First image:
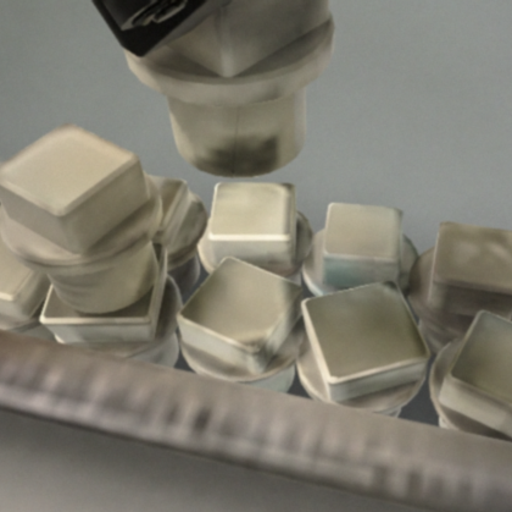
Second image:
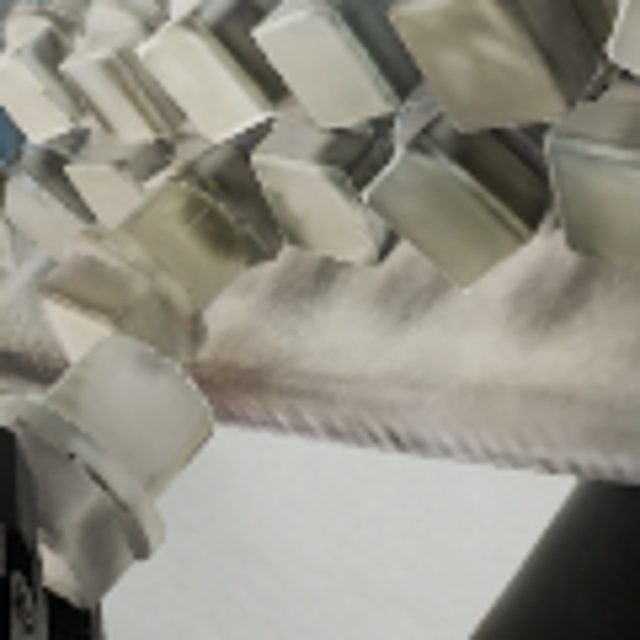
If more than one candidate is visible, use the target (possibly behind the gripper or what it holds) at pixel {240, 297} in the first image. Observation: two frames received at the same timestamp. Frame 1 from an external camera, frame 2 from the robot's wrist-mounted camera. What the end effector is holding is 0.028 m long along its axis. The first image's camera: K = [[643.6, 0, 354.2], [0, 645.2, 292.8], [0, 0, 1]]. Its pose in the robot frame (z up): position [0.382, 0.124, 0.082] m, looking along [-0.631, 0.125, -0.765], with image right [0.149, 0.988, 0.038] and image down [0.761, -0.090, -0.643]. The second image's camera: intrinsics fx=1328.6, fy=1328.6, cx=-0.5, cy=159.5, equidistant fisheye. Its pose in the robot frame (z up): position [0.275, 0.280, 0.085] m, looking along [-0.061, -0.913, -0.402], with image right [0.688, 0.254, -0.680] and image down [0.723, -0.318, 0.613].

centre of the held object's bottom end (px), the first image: (242, 139)
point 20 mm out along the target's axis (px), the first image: (228, 222)
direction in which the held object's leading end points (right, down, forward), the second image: [0.66, -0.63, 0.41]
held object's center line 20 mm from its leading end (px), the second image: (58, 495)
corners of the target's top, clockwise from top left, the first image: (226, 251), (304, 282), (255, 349), (172, 313)
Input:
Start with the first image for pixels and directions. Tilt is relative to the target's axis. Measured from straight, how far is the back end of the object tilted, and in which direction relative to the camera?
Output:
2°, toward the camera
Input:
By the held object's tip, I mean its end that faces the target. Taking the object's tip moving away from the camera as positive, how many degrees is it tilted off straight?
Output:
2°
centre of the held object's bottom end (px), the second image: (158, 383)
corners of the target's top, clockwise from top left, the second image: (243, 156), (341, 176), (377, 274), (282, 249)
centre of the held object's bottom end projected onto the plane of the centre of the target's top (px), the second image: (321, 205)
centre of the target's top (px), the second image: (310, 215)
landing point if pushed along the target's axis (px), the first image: (260, 294)
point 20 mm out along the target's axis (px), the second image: (226, 307)
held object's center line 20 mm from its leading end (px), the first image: (228, 13)
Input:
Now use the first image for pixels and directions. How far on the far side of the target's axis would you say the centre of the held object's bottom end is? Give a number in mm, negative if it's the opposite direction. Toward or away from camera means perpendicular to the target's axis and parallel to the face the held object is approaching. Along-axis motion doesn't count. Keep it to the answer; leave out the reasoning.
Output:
0.2
